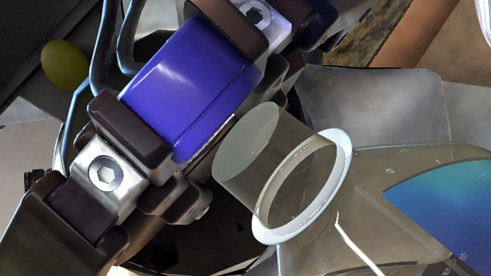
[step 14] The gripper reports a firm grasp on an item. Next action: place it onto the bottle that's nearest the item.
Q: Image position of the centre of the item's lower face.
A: [222, 120]
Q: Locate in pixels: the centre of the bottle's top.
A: [244, 140]
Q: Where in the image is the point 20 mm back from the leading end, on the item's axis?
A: [159, 61]
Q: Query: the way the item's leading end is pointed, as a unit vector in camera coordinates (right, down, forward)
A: [0.73, 0.68, 0.10]
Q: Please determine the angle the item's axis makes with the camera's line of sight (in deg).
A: 87°
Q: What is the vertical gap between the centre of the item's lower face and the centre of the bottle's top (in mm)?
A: 7.7 mm
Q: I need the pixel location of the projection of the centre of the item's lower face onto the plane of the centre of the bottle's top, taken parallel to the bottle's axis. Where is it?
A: [246, 139]
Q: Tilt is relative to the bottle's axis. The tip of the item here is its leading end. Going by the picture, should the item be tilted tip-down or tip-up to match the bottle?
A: tip-up
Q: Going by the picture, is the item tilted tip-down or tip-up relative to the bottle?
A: tip-down
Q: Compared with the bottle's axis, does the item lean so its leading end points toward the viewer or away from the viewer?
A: toward
